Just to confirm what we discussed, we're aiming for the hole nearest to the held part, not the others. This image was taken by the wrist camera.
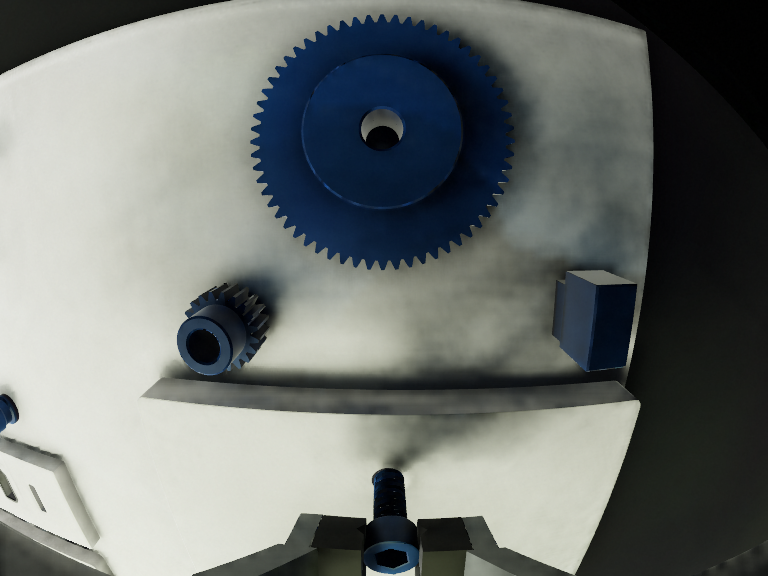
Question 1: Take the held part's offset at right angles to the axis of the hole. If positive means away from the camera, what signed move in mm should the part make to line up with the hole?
+4.3 mm
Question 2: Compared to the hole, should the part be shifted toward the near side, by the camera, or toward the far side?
Toward the far side, 4.3 mm.
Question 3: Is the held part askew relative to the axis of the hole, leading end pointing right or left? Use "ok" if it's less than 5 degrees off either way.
ok
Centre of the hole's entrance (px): (388, 480)
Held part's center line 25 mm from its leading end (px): (391, 548)
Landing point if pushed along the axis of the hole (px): (388, 469)
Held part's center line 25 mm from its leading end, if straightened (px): (390, 548)
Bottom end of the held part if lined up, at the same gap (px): (388, 490)
